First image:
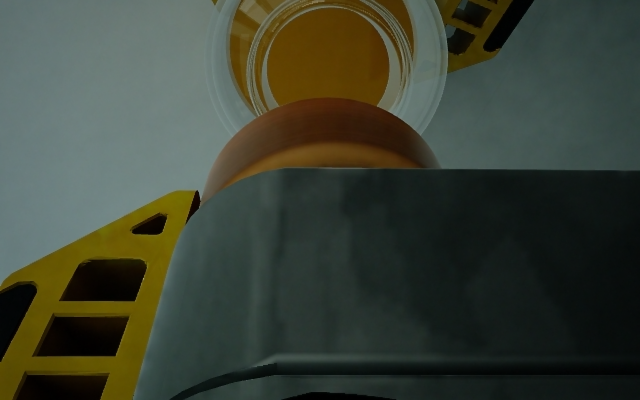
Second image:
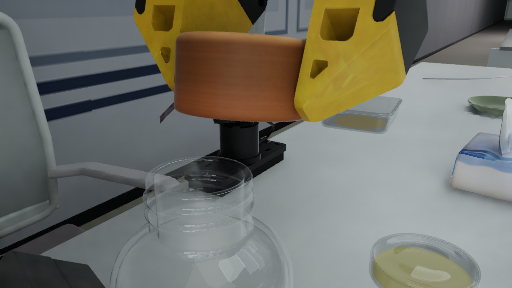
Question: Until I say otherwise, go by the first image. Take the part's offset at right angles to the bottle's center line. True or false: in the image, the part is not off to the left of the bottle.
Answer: False

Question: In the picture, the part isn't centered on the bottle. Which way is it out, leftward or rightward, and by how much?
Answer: Leftward, 1.6 mm

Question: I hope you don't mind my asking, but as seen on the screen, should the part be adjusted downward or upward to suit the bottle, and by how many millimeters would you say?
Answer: Upward, 24.8 mm

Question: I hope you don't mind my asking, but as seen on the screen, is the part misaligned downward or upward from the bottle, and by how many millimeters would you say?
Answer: Downward, 24.8 mm

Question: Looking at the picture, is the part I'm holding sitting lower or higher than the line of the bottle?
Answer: lower

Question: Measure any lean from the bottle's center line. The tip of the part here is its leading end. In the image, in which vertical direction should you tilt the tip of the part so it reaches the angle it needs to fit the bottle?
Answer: Down
